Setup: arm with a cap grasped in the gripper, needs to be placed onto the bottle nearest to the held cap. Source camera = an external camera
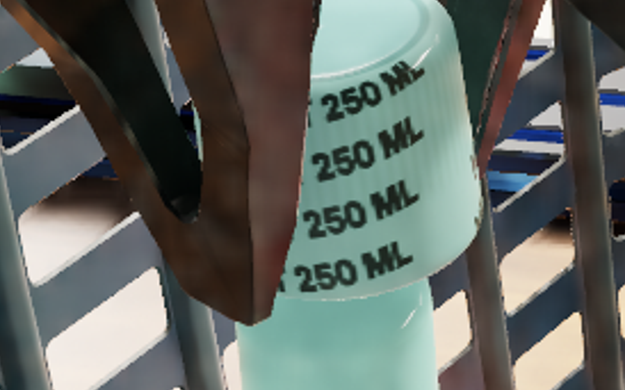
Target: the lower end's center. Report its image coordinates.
(348, 233)
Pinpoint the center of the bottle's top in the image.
(331, 291)
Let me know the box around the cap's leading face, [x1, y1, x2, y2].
[215, 164, 483, 308]
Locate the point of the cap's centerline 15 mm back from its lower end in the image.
(332, 127)
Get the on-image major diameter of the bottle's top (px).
196
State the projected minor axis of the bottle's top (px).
112
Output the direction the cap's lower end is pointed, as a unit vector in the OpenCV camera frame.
[0.14, 0.85, 0.51]
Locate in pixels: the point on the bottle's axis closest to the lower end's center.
(328, 253)
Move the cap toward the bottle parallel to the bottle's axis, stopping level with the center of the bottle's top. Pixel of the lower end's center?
(351, 271)
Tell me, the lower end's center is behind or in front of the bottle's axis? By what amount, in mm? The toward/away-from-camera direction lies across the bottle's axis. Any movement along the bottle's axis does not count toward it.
4.1 mm behind
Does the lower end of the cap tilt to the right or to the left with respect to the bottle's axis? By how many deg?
3 deg right
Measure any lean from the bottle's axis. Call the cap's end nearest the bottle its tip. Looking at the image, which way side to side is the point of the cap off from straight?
Right
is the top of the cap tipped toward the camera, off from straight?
no
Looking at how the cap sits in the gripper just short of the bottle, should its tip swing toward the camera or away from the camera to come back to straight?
Its tip should swing 2° away from the camera.
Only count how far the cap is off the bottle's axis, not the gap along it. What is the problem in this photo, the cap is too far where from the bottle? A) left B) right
B
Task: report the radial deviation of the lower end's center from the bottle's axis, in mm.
4.8
